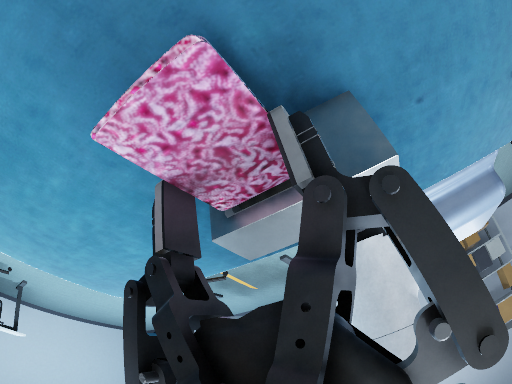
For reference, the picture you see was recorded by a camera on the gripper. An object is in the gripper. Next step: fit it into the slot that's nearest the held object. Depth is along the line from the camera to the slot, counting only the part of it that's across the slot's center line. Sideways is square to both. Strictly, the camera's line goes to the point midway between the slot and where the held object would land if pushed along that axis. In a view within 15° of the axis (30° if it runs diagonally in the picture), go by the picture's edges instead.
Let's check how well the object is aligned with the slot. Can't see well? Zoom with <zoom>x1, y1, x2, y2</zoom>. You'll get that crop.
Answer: <zoom>80, 0, 380, 300</zoom>
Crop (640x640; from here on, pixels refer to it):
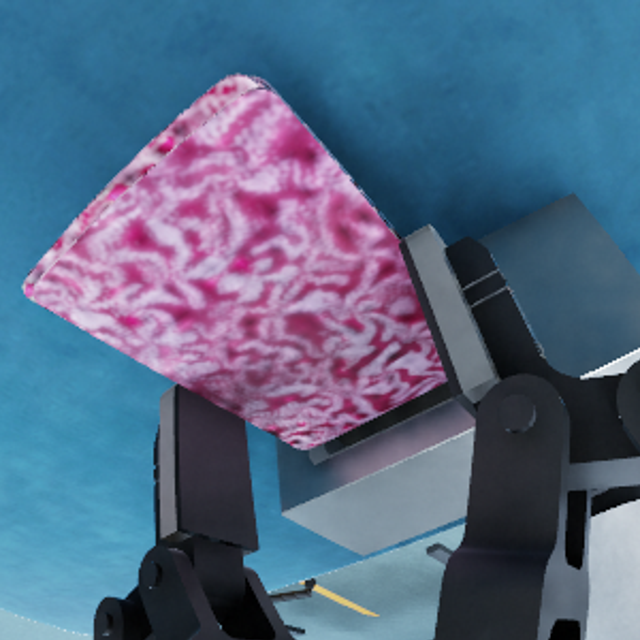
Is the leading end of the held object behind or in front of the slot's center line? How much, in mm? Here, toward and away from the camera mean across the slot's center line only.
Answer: 0 mm
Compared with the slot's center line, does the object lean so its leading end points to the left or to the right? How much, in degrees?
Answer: right, 4 degrees
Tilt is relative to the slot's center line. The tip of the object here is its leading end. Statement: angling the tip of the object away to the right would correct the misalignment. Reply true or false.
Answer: false
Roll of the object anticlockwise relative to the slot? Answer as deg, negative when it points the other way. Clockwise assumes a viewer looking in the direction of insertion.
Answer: -1
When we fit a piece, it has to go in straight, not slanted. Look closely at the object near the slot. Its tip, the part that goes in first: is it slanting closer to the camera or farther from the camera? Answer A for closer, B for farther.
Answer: B
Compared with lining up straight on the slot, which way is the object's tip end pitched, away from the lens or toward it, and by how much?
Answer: Away from the lens, 4°
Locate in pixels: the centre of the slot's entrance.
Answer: (417, 399)
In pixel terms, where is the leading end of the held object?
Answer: (390, 400)
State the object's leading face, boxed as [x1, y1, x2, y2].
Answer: [306, 343, 486, 451]
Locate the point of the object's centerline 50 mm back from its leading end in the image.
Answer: (265, 303)
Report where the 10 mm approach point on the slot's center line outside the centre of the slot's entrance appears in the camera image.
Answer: (400, 381)
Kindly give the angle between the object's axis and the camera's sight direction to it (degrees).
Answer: 38 degrees
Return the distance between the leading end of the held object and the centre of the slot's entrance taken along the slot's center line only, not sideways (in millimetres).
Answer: 8 mm
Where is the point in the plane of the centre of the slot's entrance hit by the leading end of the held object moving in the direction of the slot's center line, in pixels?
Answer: (403, 413)
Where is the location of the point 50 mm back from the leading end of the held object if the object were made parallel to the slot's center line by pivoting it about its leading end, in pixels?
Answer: (272, 281)
